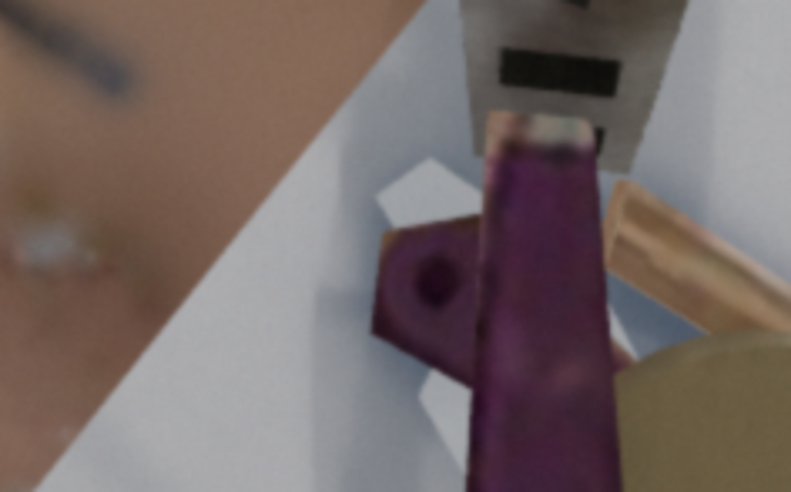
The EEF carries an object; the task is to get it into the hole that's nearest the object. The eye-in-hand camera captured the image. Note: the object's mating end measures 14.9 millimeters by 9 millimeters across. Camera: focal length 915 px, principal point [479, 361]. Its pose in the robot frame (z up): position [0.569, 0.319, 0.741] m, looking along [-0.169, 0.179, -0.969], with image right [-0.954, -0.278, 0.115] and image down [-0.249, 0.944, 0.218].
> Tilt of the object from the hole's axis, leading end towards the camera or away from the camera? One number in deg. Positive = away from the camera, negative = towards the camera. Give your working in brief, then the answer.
If it were straight, the object would be seen about 66° from end-on
It's seen about 53° from end-on
Its back end leans 66 - 53 = 13° towards the camera, so its leading end points away from the camera
Answer: 13
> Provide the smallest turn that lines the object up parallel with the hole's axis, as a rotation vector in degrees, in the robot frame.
[-14, 0, -4]
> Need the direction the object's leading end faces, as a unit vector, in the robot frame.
[0.14, -0.80, -0.58]
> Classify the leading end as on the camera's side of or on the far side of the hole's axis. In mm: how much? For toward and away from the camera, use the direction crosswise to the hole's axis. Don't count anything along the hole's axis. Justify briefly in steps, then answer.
Leading end at [537, 133], hole at [558, 73]
Gap along the axis ≈ 6.3 mm
Pushed straight in, it lands at [543, 90]
Its miss has a component of 19.1 px away from the camera
Scale that way ≈ 3.59 px/mm
Offset = 19.1 / 3.59 = 5.3 mm
Answer: Far side, 5.3 mm
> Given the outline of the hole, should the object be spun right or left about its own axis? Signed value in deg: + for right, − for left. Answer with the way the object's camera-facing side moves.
-3
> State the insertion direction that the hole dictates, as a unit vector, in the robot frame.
[0.08, -0.93, -0.36]
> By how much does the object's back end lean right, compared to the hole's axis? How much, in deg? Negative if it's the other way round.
7
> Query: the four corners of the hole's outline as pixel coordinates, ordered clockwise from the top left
[497, 47], [623, 61], [614, 98], [498, 84]
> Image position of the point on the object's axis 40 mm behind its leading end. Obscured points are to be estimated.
[539, 412]
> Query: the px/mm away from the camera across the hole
3.8
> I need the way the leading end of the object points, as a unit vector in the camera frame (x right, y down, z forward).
[0.02, -0.92, 0.39]
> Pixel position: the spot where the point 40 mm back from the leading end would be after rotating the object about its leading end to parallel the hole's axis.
[496, 426]
